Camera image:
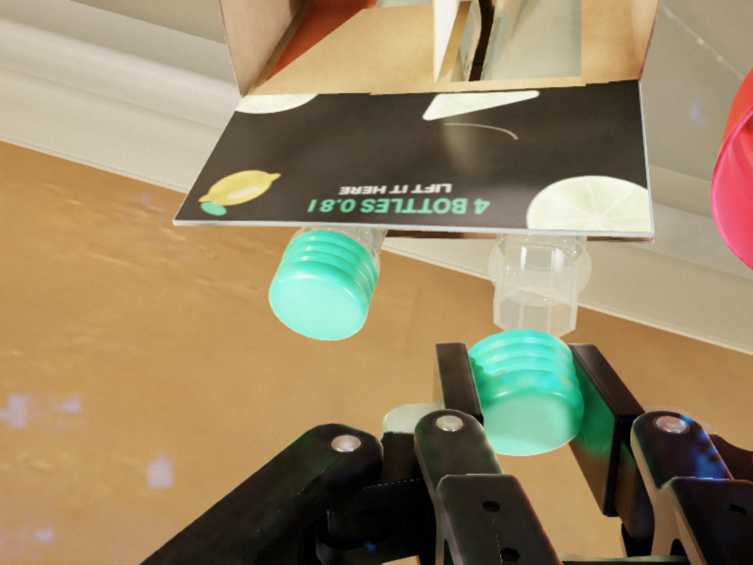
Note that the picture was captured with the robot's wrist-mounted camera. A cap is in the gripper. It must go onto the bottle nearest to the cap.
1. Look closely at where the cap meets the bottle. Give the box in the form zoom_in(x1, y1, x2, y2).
zoom_in(410, 240, 660, 490)
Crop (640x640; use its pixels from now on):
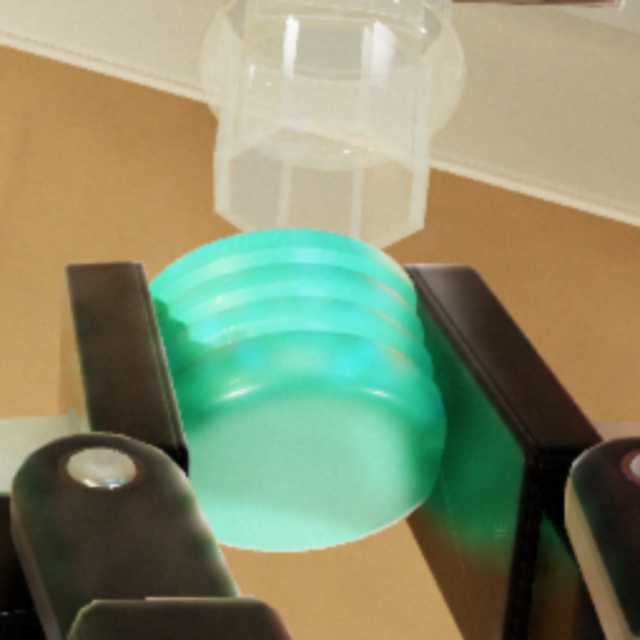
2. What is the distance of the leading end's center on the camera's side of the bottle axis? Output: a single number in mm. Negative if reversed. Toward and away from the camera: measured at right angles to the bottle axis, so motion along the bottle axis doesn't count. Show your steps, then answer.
Leading end at x=271, y=318, bottle at x=319, y=191
Gap along the axis ≈ 12.2 mm
Pushed straight on, it lands at x=281, y=216
Its miss has a component of 29.0 px away from the camera
Scale that way ≈ 7.07 px/mm
Offset = 29.0 / 7.07 = 4.1 mm
=> -4.1
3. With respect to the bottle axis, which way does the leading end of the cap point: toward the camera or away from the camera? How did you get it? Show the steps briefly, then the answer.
If it were straight, the cap would be seen about 52° from end-on
It's seen about 51° from end-on
Its rear end leans 52 - 51 = 1° toward the camera, so its leading end points away from the camera
=> Away
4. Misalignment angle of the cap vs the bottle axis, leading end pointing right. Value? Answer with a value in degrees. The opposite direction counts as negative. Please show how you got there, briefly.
Leading end at x=271, y=318
10 mm back along its center line: x=287, y=409
If it were straight, that would be at x=262, y=410
The difference has a component of 24.7 px right
At about 11.86 px/mm, that's 24.7 / 11.86 = 2.1 mm
Its rear end leans asin(2.1 / 10) = 12° that way, so its leading end points left
=> -12
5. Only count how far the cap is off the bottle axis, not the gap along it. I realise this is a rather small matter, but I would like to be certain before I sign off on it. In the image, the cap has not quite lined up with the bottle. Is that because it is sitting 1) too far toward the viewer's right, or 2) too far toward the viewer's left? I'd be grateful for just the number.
2
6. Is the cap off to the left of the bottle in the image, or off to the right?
It's off to the left.
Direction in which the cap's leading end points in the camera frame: [0.01, -0.70, 0.72]
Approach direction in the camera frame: [0.21, -0.71, 0.67]
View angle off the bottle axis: 48°
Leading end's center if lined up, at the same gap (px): x=310, y=294
